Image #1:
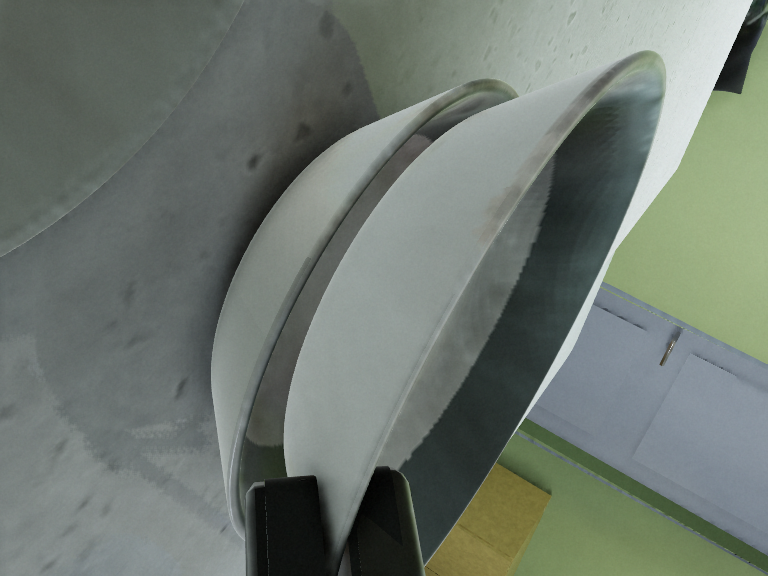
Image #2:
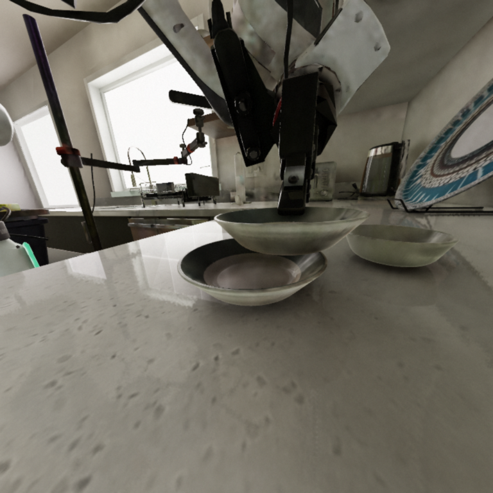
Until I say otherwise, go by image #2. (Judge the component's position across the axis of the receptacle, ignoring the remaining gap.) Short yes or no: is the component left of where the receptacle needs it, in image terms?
No
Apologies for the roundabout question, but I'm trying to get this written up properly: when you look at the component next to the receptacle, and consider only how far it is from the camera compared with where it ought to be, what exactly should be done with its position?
Move it closer to the camera
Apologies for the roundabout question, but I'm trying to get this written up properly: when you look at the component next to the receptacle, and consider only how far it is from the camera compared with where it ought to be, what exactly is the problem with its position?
It's too far from the camera
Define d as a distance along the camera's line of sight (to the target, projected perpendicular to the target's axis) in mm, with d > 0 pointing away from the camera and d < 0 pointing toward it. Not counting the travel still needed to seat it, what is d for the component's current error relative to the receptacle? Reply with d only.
8.2
